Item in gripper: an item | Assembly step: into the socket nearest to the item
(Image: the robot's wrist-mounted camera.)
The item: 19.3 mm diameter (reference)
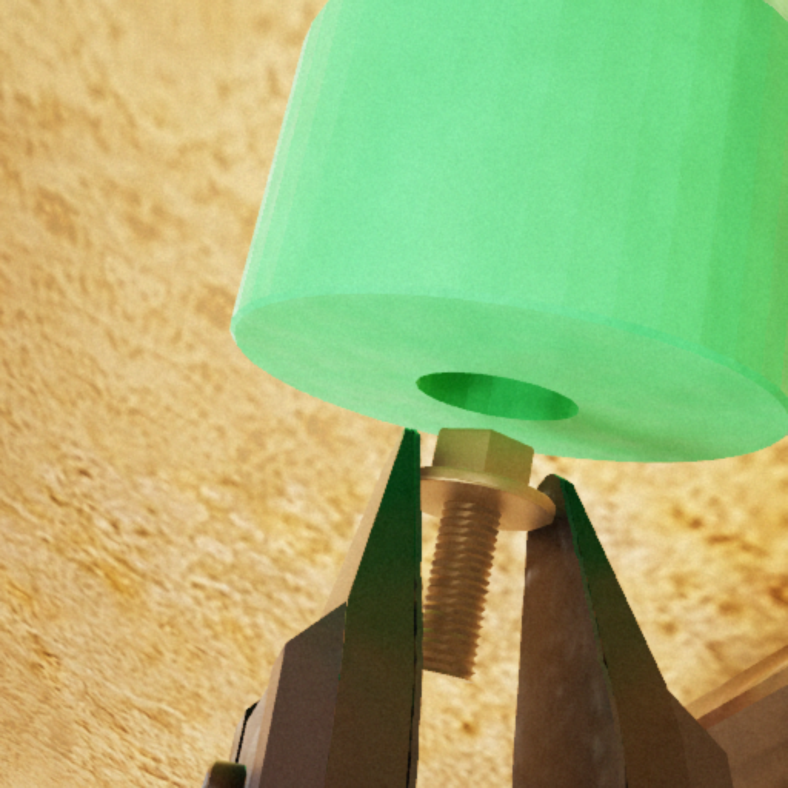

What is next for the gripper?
Swing the item's tail end 9° away from the camera, pivoting on its leading end. Shift the item 0.5 mm right and 1.7 mm away from the camera. Then guide it straight in.

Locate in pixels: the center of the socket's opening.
(496, 398)

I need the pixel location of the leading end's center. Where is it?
(483, 445)

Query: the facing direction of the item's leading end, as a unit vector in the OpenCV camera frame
[0.21, -0.90, 0.37]

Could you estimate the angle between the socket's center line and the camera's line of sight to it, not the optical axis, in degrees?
76°

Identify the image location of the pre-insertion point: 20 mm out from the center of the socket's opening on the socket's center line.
(468, 555)

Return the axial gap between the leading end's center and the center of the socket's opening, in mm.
6.6 mm
